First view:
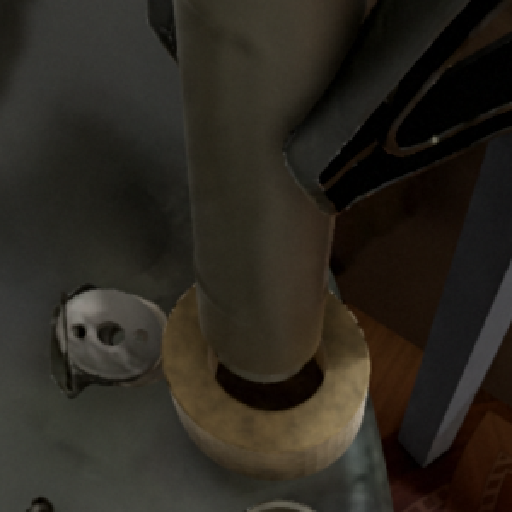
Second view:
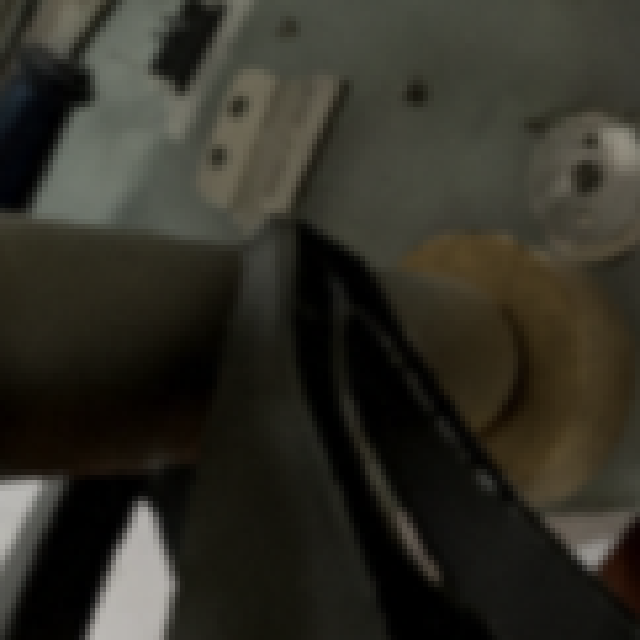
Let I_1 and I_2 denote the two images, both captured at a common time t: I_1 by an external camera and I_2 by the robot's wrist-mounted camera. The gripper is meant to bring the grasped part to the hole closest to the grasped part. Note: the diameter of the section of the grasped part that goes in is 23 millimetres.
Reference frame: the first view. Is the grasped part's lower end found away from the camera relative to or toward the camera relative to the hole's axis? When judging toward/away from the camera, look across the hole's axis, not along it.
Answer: Away
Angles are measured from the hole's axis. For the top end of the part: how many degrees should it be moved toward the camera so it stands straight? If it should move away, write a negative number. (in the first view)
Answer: +8°
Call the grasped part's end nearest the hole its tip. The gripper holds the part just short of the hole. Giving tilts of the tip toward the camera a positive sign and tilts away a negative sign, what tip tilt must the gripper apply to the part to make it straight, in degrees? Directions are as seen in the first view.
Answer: -8°
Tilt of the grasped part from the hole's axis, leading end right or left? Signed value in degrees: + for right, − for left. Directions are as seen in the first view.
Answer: -4
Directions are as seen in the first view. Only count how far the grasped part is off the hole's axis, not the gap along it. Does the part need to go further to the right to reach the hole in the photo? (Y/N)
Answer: Y
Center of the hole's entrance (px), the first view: [268, 356]
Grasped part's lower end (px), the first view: [260, 342]
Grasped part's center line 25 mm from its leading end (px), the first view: [263, 258]
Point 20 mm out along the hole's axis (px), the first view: [264, 306]
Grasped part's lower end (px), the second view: [460, 359]
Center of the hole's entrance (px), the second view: [457, 368]
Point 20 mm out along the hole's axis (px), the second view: [379, 355]
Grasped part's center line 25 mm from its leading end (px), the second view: [378, 357]
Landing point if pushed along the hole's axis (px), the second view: [468, 361]
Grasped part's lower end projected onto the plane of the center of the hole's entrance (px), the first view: [261, 348]
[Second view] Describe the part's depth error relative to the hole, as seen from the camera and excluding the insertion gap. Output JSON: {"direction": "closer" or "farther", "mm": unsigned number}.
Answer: {"direction": "closer", "mm": 1.8}
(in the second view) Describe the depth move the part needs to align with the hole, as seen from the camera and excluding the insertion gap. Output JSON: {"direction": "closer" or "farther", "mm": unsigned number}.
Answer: {"direction": "farther", "mm": 1.8}
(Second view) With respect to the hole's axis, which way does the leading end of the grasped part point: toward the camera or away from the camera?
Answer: Away
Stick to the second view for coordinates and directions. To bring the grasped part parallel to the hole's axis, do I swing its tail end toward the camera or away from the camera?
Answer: Away
